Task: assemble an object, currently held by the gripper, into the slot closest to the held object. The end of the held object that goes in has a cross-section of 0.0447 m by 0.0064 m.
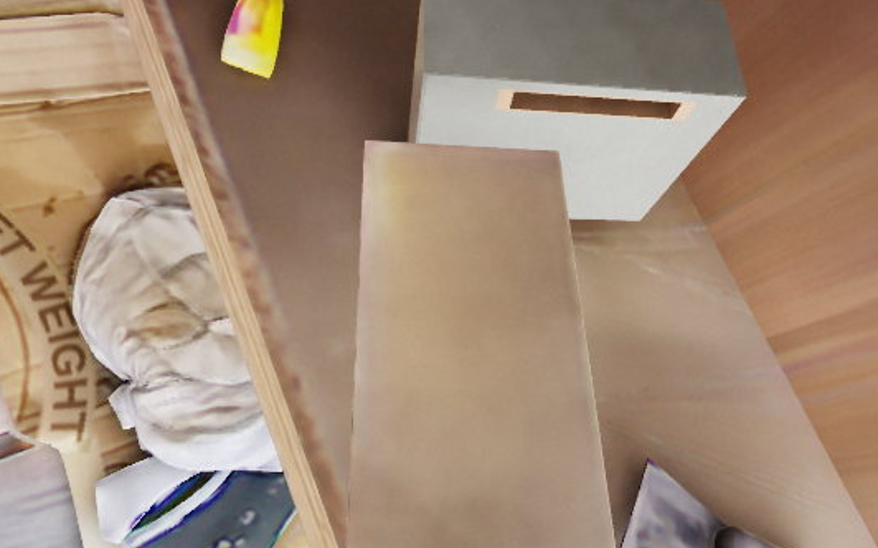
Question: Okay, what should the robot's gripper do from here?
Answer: Tilt the object's tail end 5° away from the camera, pivoting on its leading end. Roll it 3° counterclockwise, as seen from its tail end. Shift the object 3.32 cm right and 1.72 cm away from the camera. Then guide it straight in.
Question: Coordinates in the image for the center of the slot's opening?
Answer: (596, 105)
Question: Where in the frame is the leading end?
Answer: (464, 151)
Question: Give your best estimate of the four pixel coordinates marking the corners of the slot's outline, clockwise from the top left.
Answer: (514, 91), (683, 103), (671, 119), (508, 108)
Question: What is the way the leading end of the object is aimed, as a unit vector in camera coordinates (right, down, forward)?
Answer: [-0.08, -0.86, 0.50]
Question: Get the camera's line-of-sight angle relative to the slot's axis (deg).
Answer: 56°
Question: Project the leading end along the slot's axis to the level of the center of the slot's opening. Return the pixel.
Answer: (461, 78)
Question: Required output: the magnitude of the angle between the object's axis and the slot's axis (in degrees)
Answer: 5°
